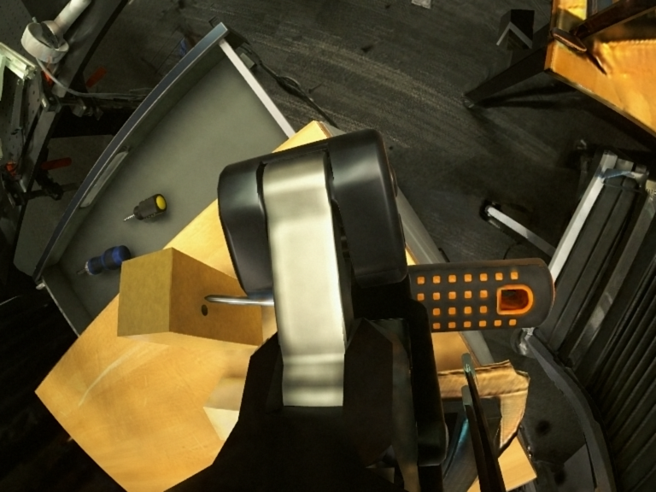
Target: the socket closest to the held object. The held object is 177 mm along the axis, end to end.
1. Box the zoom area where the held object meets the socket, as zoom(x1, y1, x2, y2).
zoom(170, 270, 270, 370)
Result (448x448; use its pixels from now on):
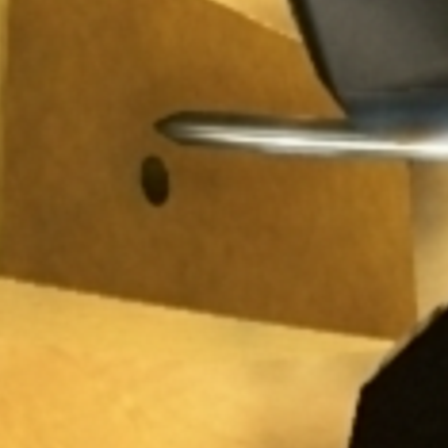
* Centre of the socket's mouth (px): x=155, y=180
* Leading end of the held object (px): x=158, y=127
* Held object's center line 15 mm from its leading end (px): x=247, y=129
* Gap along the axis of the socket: 2 mm
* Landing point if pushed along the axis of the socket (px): x=148, y=128
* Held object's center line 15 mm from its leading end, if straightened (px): x=253, y=110

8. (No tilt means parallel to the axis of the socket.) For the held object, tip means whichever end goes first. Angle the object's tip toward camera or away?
toward

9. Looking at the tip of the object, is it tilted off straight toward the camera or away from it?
Away

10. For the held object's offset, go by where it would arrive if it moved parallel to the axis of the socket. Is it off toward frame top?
Yes

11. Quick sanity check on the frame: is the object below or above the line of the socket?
Above

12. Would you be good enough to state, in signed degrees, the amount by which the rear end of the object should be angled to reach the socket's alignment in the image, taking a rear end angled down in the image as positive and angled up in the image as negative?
-9°
